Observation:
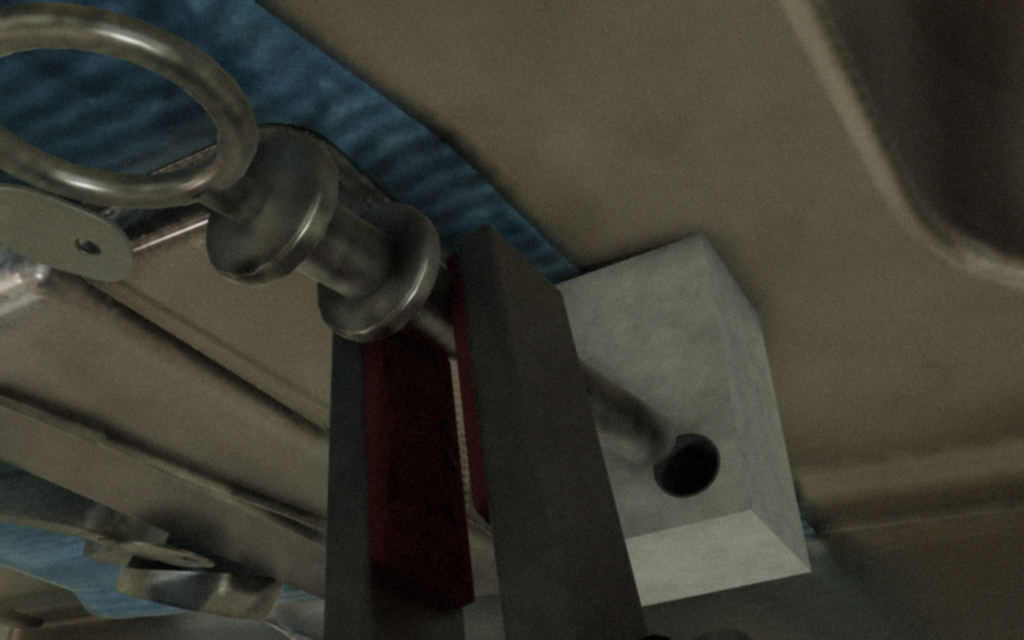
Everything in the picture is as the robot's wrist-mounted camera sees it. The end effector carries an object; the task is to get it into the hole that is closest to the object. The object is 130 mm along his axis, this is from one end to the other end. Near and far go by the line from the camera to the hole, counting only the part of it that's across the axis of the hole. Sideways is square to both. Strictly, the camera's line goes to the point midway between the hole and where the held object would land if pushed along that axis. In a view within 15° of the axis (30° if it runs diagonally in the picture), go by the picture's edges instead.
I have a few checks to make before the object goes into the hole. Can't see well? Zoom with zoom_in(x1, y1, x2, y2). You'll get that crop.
zoom_in(570, 330, 740, 500)
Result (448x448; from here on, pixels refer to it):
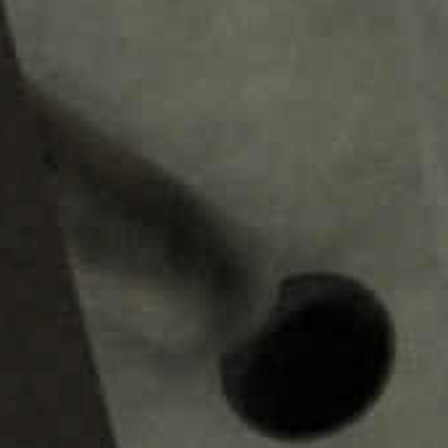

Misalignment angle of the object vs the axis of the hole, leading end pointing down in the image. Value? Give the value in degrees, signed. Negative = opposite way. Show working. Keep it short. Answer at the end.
Leading end at [222, 293]
20 mm back along its center line: [75, 207]
If it were straight, that would be at [97, 172]
The difference has a component of 39.8 px down in the image
At about 15.97 px/mm, that's 39.8 / 15.97 = 2.5 mm
Its rear end leans asin(2.5 / 20) = 7° that way, so its leading end points up in the image
Answer: -7

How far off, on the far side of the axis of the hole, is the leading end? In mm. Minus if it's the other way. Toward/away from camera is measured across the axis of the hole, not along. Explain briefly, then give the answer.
Leading end at [222, 293], hole at [306, 356]
Gap along the axis ≈ 4.9 mm
Pushed straight in, it lands at [249, 320]
Its miss has a component of 65.6 px away from the camera
Scale that way ≈ 12.73 px/mm
Offset = 65.6 / 12.73 = 5.2 mm
Answer: 5.2
